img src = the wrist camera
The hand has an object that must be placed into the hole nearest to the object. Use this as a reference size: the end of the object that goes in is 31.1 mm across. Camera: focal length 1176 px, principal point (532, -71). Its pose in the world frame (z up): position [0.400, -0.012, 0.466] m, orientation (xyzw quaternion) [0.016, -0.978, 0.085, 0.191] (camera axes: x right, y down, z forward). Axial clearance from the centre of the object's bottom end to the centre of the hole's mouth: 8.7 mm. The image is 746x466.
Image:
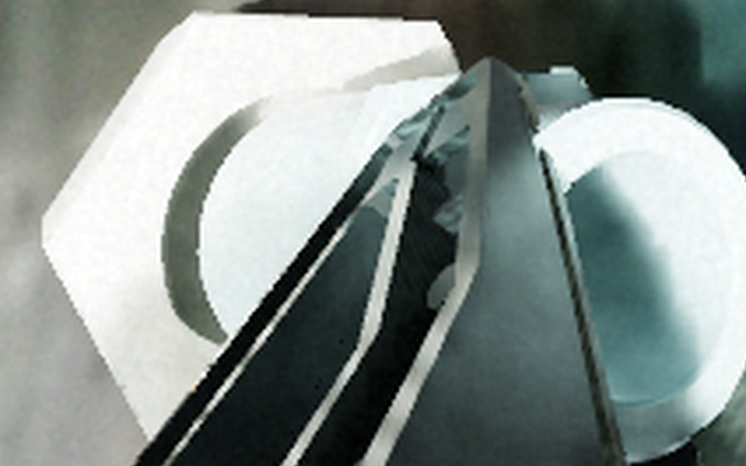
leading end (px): (334, 234)
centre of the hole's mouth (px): (315, 235)
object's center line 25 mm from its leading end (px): (426, 247)
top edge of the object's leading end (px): (336, 97)
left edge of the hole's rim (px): (160, 240)
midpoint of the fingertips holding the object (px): (573, 210)
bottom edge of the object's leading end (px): (331, 377)
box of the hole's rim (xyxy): [160, 86, 455, 390]
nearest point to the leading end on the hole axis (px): (330, 241)
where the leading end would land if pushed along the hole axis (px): (318, 229)
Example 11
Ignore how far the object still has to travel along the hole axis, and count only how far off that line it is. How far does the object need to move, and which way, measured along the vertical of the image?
1 mm toward the bottom
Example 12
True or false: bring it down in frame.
True
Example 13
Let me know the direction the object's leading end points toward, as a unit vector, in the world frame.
[0.14, 0.02, -0.99]
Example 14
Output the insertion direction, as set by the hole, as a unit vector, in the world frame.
[0.00, 0.00, -1.00]
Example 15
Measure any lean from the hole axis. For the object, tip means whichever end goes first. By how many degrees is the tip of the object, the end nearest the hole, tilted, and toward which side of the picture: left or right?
8° to the left
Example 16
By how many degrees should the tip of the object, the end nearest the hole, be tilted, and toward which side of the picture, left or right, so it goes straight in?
8° to the right
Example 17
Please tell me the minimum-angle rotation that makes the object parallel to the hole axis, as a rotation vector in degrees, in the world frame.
[-1, 8, 0]
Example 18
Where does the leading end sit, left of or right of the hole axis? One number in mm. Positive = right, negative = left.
0
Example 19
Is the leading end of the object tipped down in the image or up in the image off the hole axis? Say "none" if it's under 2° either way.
none
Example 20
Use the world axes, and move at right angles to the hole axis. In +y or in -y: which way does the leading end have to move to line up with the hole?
+y
